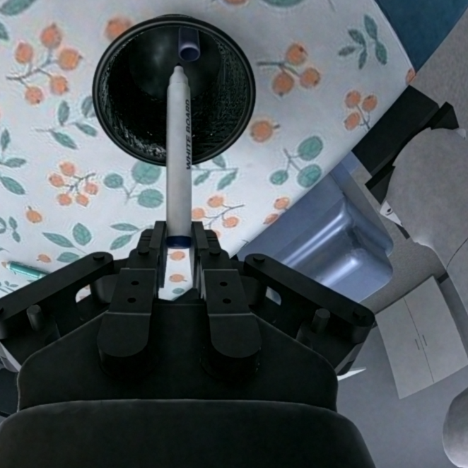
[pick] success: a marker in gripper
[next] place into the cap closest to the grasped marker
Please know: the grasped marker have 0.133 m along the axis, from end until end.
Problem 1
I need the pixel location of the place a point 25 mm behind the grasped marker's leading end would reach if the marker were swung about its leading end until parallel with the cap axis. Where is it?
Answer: [178, 88]
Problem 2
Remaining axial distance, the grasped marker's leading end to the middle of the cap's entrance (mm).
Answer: 6 mm
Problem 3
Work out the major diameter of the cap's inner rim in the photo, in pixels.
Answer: 18 px
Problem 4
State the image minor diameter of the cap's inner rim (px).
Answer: 13 px
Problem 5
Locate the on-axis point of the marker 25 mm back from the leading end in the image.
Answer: [178, 88]
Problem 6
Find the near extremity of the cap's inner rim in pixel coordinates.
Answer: [189, 47]
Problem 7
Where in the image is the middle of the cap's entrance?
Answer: [189, 54]
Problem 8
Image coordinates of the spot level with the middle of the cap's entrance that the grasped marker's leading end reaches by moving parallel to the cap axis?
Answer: [178, 57]
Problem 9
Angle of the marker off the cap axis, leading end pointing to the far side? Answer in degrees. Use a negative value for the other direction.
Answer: 1
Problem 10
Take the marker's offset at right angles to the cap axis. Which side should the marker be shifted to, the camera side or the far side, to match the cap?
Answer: The camera side, 4 mm.
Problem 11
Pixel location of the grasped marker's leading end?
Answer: [178, 63]
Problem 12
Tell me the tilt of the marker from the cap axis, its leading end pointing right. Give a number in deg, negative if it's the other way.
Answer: 0
